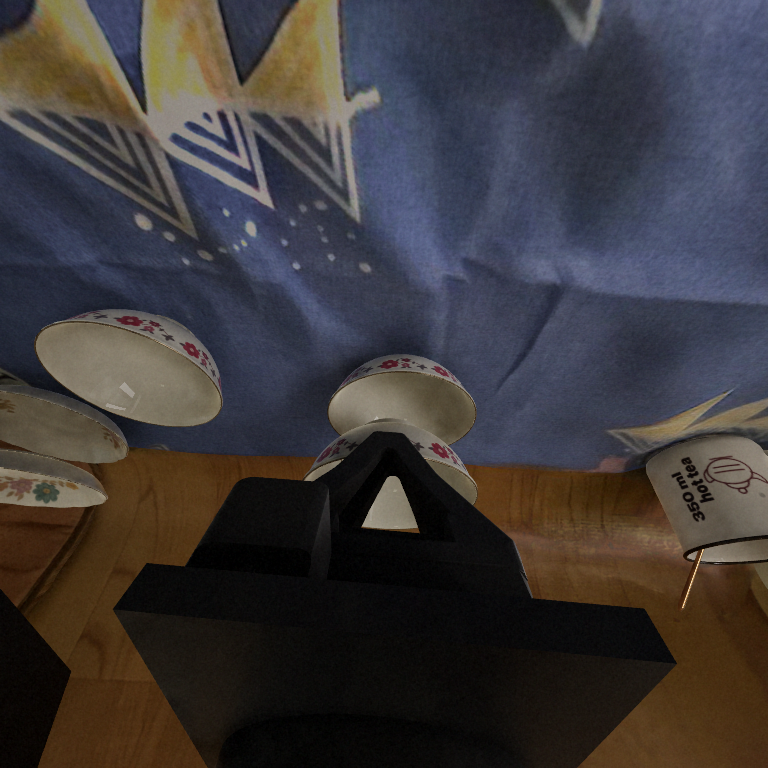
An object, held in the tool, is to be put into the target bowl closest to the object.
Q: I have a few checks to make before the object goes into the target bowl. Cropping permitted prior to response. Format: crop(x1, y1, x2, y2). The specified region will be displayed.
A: crop(240, 310, 530, 600)
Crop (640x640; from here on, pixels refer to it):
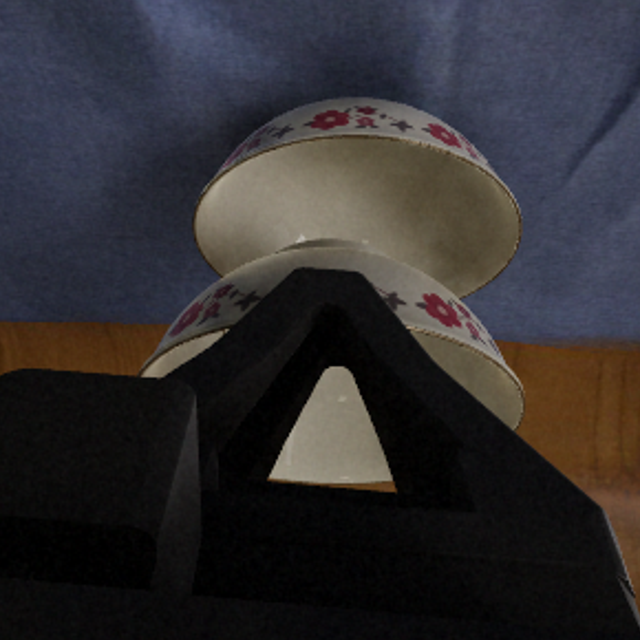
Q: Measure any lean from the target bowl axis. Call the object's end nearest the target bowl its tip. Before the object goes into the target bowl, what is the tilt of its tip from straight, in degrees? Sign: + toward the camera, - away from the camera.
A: -3°
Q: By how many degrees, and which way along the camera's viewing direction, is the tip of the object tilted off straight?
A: 3° away from the camera
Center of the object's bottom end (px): [331, 280]
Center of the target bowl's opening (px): [355, 242]
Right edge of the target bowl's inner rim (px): [514, 245]
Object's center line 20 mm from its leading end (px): [329, 347]
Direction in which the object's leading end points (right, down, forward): [0.03, -0.74, 0.67]
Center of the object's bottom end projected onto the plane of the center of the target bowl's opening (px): [332, 242]
